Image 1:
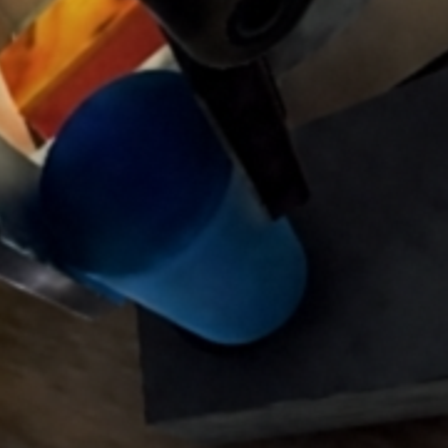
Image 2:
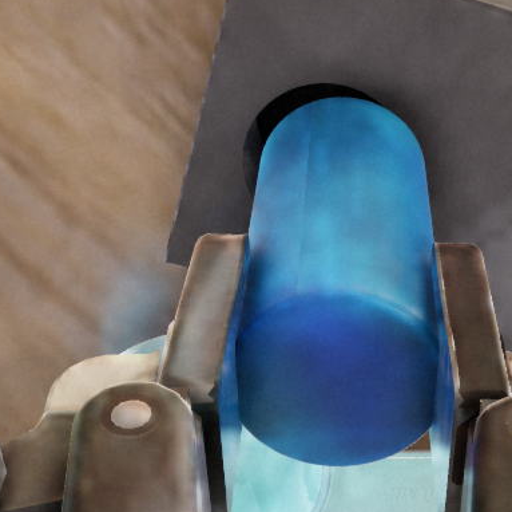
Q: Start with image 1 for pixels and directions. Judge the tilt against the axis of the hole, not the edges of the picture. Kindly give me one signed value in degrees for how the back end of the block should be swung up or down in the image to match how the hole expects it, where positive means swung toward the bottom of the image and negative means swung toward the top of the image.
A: -6°
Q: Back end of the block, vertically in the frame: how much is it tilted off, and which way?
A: 6°, down
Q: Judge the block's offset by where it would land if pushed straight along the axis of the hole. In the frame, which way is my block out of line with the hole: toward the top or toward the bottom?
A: top
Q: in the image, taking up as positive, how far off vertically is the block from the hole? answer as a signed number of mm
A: +0.9 mm
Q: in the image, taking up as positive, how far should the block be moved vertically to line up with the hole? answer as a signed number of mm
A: -0.9 mm
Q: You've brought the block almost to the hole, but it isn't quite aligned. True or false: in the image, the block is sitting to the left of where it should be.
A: False
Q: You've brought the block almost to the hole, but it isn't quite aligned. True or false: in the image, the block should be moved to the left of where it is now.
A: True
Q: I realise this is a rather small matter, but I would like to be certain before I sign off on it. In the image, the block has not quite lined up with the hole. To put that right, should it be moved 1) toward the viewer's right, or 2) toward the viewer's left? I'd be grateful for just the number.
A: 2
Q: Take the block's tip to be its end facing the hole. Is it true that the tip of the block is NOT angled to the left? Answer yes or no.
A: no
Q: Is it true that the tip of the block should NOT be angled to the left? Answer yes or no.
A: yes
